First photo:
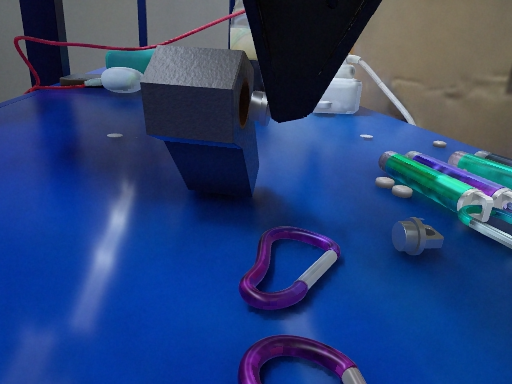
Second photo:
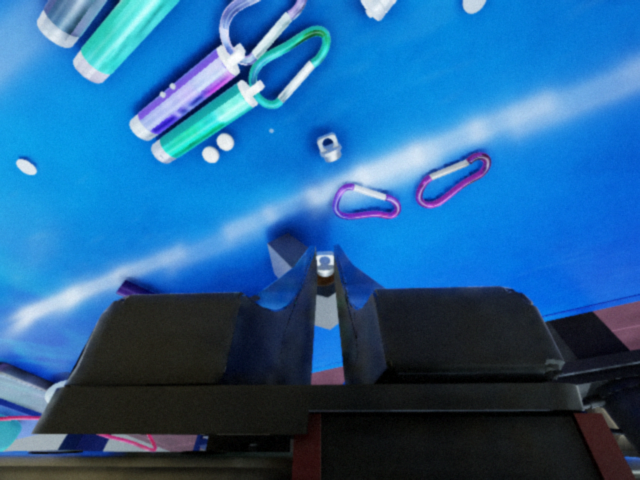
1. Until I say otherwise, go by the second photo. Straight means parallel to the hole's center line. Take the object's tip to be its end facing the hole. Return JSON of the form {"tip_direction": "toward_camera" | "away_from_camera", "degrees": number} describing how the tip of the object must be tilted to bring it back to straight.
{"tip_direction": "away_from_camera", "degrees": 5}
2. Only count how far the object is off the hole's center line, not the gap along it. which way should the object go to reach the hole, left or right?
left
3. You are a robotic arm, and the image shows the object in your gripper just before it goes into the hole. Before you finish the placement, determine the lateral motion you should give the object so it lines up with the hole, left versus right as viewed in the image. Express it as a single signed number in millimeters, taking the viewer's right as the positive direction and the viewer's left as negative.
-2 mm
